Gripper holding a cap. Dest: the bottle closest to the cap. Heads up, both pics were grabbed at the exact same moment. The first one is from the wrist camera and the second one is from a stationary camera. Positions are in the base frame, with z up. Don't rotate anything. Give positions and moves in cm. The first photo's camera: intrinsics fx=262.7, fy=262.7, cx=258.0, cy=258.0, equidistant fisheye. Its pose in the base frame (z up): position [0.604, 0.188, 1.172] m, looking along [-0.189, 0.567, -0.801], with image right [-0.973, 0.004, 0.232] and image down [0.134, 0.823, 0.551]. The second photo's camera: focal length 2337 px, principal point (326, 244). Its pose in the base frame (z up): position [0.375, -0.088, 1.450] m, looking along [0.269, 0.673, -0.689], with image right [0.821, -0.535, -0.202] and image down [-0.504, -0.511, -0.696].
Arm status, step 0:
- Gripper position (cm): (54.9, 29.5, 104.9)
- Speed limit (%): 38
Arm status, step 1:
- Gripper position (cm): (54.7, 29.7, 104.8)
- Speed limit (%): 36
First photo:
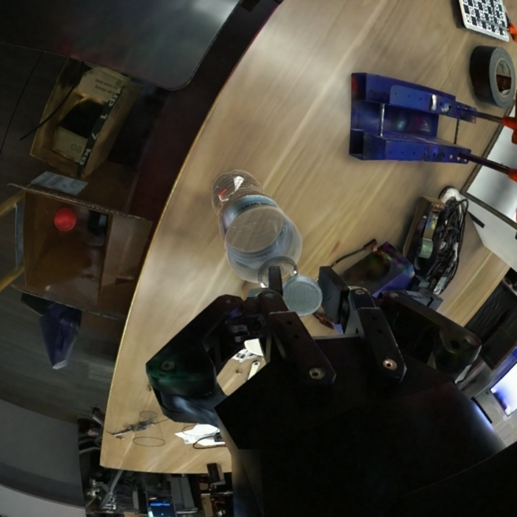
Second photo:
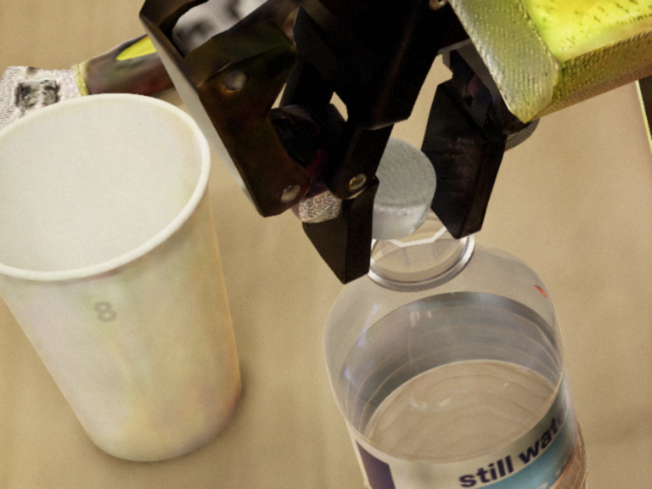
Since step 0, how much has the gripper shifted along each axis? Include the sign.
(-0.2, 0.2, -0.1)

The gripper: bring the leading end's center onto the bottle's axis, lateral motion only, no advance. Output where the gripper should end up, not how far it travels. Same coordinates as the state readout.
(55.5, 29.7, 104.8)

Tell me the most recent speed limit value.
36%

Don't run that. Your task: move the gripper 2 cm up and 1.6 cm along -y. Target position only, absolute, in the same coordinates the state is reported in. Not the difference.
(54.7, 28.1, 106.8)
